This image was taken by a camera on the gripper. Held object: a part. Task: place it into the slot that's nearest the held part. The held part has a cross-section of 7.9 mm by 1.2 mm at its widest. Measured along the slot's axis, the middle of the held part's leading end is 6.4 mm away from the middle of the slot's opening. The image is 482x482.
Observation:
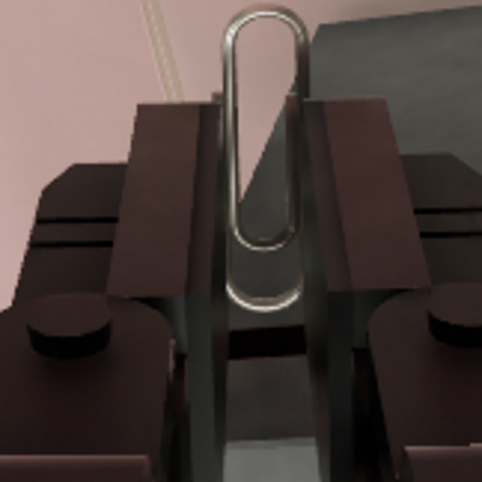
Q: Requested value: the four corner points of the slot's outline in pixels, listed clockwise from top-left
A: (226, 330), (348, 321), (338, 352), (213, 360)

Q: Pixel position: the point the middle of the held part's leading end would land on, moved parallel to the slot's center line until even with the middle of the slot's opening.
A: (282, 374)

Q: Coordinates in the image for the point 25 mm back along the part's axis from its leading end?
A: (259, 44)

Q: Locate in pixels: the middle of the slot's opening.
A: (281, 341)

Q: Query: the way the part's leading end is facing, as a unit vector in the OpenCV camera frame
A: [0.02, 0.92, 0.39]

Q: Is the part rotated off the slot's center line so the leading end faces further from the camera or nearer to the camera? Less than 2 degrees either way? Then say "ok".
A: Further

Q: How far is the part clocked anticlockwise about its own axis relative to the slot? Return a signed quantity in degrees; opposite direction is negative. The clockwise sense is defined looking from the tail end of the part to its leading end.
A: 15.3

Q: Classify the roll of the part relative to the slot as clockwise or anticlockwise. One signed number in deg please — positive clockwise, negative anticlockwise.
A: -15.3

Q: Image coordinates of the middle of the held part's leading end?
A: (266, 311)

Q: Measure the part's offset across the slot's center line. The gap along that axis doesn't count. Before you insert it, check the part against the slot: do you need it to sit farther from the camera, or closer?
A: Farther

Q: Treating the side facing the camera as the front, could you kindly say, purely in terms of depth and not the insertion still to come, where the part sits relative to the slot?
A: In front of it

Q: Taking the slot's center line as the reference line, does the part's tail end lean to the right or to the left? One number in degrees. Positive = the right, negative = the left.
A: 11.5

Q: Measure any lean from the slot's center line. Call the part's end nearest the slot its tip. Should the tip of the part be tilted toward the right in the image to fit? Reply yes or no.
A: yes
